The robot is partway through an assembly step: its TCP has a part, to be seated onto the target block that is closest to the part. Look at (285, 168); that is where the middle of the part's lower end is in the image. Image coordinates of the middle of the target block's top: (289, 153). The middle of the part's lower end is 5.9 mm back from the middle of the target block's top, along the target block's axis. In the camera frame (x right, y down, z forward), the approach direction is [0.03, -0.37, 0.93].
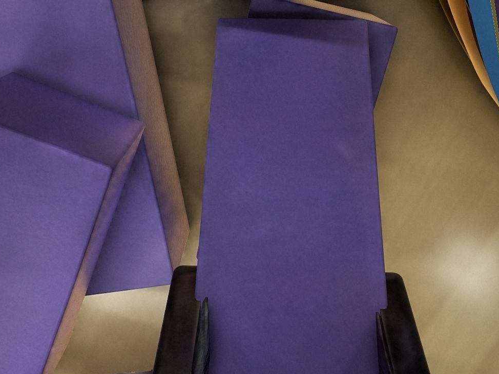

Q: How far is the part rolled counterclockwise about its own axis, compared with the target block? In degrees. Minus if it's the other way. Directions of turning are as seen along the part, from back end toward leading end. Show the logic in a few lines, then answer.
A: Across its leading end, its midline runs from (216, 166) to (355, 170)
Matched to the target block, that would run from (217, 153) to (352, 183)
So it's rolled about 11° counterclockwise
Answer: 11
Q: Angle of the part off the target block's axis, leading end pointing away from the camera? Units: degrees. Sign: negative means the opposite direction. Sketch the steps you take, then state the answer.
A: If it were straight, the part would be seen about 19° from end-on
It's seen about 14° from end-on
Its back end leans 19 - 14 = 5° toward the camera, so its leading end points away from the camera
Answer: 5
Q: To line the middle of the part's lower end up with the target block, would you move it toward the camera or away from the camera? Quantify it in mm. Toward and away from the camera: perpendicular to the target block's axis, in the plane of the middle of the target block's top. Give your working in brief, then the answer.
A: Leading end at (285, 168), target block at (289, 153)
Gap along the axis ≈ 5.9 mm
Pushed straight on, it lands at (284, 161)
Its miss has a component of 7.8 px away from the camera
Scale that way ≈ 3.53 px/mm
Offset = 7.8 / 3.53 = 2.2 mm
Answer: toward, 2.2 mm
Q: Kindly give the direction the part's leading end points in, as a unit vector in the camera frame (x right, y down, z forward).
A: [0.03, -0.29, 0.96]
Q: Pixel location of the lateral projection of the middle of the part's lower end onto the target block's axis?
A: (290, 159)
